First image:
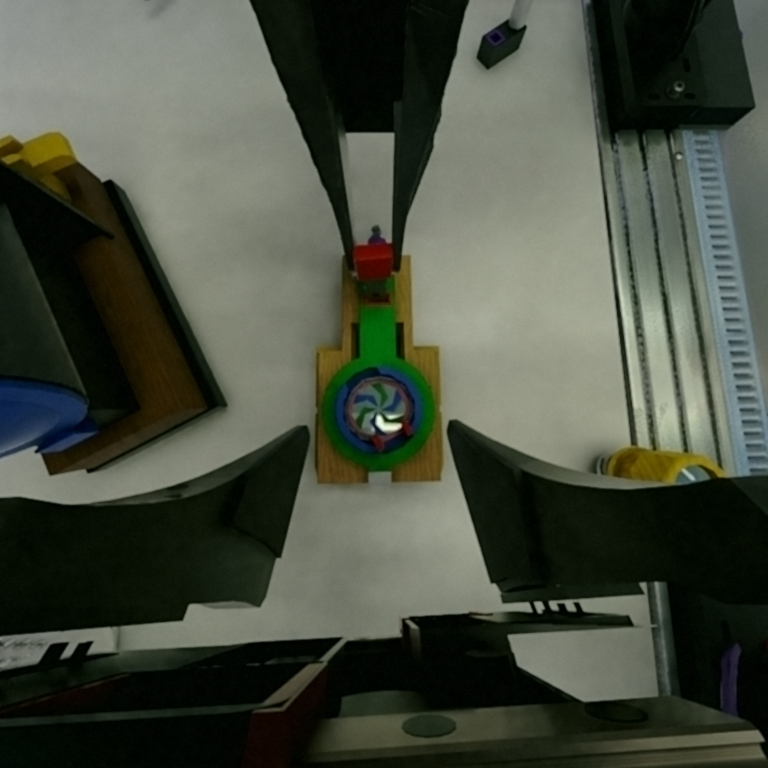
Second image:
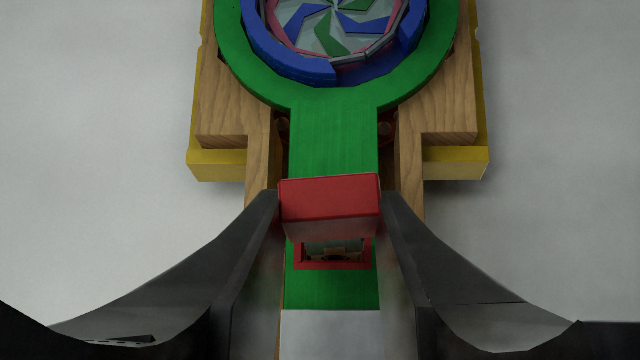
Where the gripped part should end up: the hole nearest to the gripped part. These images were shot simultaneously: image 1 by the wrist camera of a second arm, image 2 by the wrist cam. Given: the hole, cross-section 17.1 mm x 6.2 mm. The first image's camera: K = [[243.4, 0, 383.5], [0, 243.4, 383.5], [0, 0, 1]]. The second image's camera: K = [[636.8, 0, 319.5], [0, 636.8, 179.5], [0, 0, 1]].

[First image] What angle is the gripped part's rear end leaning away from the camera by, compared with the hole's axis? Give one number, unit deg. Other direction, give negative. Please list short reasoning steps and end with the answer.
Bottom at (375, 297)
50 mm back along its center line: (372, 253)
If it were straight, that would be at (374, 256)
The difference has a component of 3.5 px farther from the camera
At about 1.66 px/mm, that's 3.5 / 1.66 = 2.1 mm
Its rear end leans asin(2.1 / 50) = 2° that way, so its bottom points closer to the camera
Answer: 2
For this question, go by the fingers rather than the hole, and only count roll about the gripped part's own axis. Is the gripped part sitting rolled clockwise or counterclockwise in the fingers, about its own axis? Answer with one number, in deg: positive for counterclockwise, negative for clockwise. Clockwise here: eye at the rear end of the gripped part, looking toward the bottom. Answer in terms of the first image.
5
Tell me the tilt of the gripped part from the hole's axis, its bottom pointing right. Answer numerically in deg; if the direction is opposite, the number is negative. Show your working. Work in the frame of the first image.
Bottom at (375, 297)
50 mm back along its center line: (372, 253)
If it were straight, that would be at (374, 256)
The difference has a component of 1.6 px left
At about 1.76 px/mm, that's 1.6 / 1.76 = 0.9 mm
Its rear end leans asin(0.9 / 50) = 1° that way, so its bottom points right
Answer: 1
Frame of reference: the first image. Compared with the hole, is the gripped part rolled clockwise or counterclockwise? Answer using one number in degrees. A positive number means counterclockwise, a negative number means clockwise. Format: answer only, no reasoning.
5
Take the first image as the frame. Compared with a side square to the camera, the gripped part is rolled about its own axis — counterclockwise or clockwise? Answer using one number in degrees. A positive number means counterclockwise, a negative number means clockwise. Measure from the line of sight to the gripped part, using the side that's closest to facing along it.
2
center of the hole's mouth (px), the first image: (377, 298)
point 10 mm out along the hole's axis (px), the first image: (377, 292)
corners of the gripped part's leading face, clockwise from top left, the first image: (366, 296), (385, 294), (385, 298), (366, 300)
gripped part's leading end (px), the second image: (335, 248)
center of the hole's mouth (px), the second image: (332, 249)
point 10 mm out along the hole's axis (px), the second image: (330, 240)
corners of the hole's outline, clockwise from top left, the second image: (302, 239), (362, 238), (362, 260), (302, 260)
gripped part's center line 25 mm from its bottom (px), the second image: (332, 227)
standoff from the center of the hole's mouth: 2.2 mm
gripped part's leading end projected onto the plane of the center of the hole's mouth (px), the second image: (335, 250)
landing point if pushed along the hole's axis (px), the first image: (376, 298)
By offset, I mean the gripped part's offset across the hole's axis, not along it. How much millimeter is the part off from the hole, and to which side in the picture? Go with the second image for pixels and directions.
0.9 mm to the right
